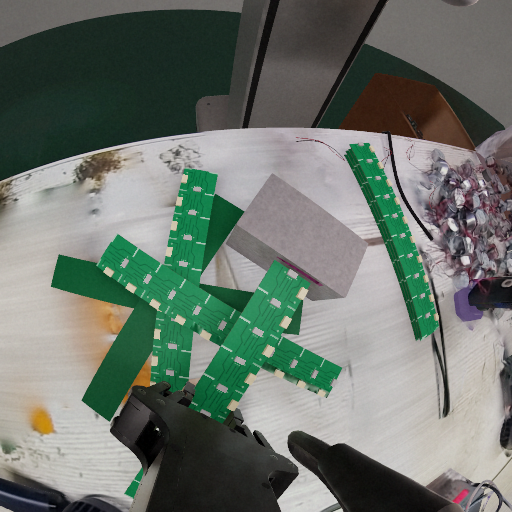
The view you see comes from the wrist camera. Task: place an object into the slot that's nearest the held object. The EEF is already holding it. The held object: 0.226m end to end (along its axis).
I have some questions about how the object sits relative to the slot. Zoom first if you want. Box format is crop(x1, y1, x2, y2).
crop(140, 200, 380, 440)
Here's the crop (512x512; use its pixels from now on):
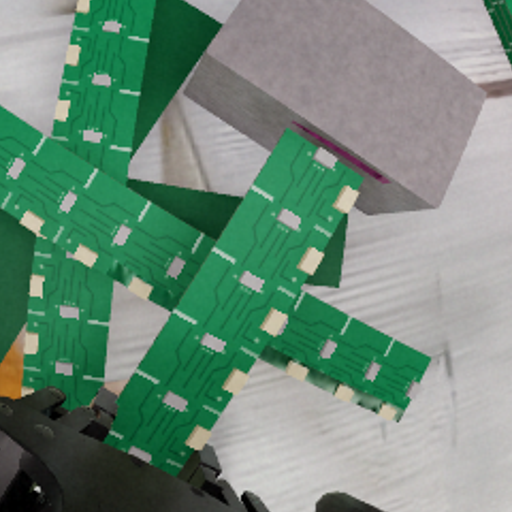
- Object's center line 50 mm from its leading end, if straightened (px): (248, 290)
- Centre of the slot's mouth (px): (341, 152)
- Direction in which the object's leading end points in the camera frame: [0.52, -0.82, 0.23]
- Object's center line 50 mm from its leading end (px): (246, 288)
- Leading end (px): (327, 152)

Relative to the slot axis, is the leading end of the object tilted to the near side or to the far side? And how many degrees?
Near side, 3.9°

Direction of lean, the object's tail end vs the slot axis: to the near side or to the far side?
Far side
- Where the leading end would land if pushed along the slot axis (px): (331, 145)
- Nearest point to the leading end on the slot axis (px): (338, 159)

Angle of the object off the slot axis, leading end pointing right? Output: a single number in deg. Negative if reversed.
0.9
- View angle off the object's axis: 75.3°
